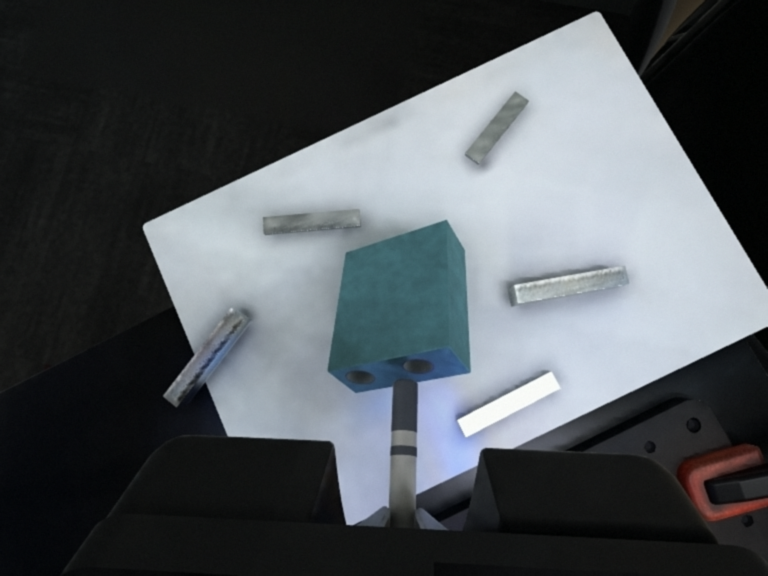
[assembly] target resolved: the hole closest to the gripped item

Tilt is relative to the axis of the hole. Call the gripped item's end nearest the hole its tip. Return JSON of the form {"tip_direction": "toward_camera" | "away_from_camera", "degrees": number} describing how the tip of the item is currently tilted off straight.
{"tip_direction": "toward_camera", "degrees": 10}
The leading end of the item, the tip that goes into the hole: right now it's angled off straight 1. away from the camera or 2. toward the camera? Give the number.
2
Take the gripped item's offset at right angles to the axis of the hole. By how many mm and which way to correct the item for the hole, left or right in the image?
4.6 mm right
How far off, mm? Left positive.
4.6 mm
